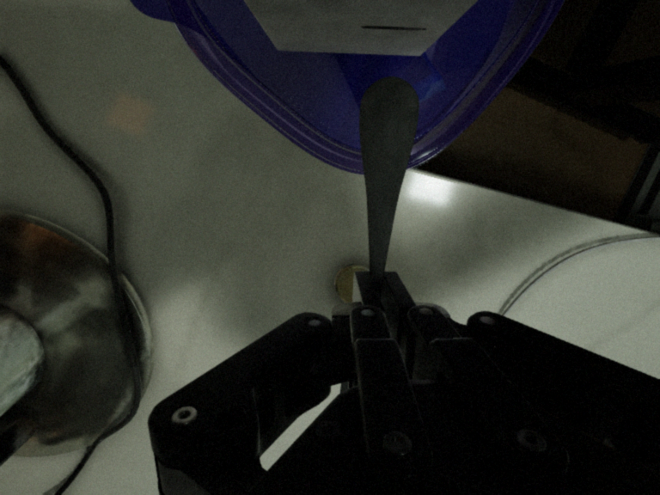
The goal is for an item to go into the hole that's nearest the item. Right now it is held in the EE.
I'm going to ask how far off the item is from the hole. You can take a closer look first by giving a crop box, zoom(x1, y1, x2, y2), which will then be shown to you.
zoom(240, 0, 570, 330)
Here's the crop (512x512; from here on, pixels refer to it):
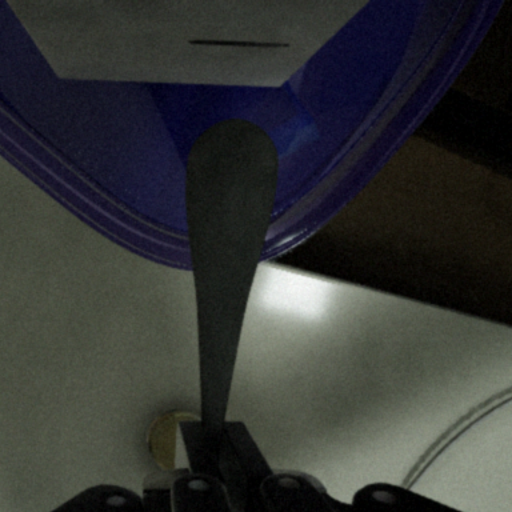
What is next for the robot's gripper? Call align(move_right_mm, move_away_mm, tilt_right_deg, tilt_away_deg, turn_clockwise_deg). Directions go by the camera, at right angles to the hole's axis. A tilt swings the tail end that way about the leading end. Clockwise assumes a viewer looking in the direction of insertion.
align(-0.8, 5.4, 0, -4, 0)
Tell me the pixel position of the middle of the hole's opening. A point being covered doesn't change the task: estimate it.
(239, 43)
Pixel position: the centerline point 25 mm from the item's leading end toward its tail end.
(227, 228)
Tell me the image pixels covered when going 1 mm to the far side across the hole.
1.2
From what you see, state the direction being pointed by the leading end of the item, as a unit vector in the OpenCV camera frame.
[0.03, -0.93, -0.36]
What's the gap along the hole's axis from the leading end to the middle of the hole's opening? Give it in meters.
0.0169 m
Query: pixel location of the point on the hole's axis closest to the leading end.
(232, 122)
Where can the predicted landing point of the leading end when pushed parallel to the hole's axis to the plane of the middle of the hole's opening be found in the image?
(242, 36)
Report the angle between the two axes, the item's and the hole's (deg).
4
